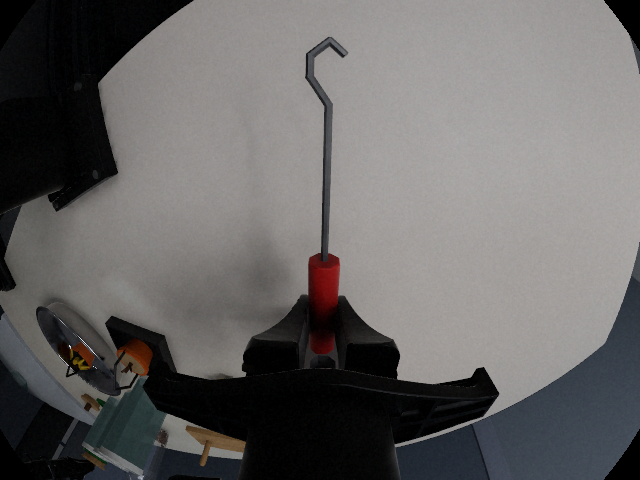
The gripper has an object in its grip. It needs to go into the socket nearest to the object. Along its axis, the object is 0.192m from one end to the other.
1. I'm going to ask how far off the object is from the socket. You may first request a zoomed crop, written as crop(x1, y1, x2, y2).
crop(260, 270, 390, 400)
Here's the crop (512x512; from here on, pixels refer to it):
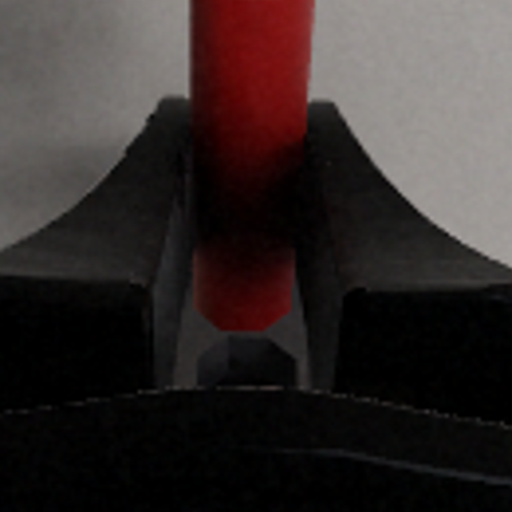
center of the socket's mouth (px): [247, 374]
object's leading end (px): [242, 298]
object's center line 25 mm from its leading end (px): [245, 205]
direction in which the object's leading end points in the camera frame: [-0.02, 0.90, 0.44]
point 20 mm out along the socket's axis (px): [252, 310]
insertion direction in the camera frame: [-0.04, 0.91, 0.41]
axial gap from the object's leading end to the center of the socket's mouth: 20.4 mm
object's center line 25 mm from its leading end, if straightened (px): [248, 202]
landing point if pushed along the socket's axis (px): [237, 363]
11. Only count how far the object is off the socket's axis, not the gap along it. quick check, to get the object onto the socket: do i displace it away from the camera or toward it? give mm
toward the camera, 2.5 mm
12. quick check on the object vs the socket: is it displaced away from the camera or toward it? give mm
away from the camera, 2.5 mm
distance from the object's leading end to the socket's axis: 3.3 mm
